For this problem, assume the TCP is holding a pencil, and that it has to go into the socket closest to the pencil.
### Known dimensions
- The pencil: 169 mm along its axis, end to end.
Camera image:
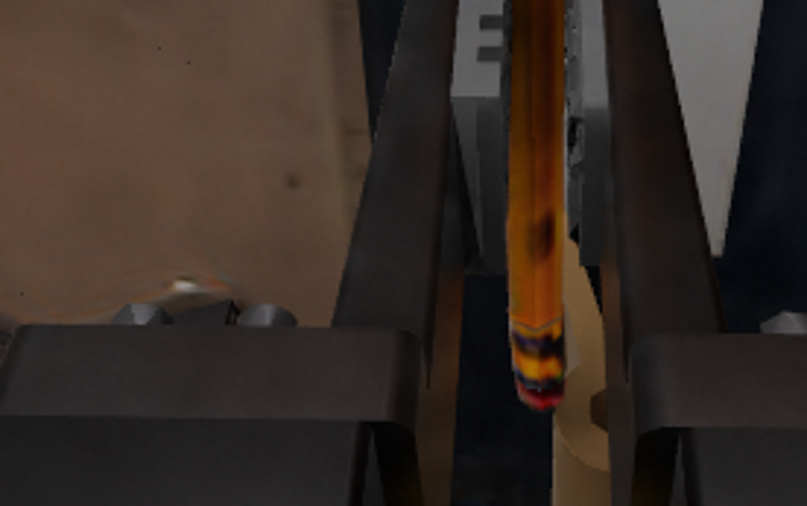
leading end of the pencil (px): (541, 394)
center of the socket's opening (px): (616, 410)
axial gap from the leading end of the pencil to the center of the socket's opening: 12.2 mm
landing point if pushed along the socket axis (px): (540, 435)
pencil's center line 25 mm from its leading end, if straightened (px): (542, 299)
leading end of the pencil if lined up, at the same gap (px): (620, 368)
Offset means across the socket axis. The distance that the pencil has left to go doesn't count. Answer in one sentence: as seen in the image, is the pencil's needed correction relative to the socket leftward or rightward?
Its needed correction is rightward.
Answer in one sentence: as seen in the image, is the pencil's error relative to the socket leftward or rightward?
Its error is leftward.
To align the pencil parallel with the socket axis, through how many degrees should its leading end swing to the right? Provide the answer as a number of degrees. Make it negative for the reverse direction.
-1
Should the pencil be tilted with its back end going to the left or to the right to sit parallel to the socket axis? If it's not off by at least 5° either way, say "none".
none
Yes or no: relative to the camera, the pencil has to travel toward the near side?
No
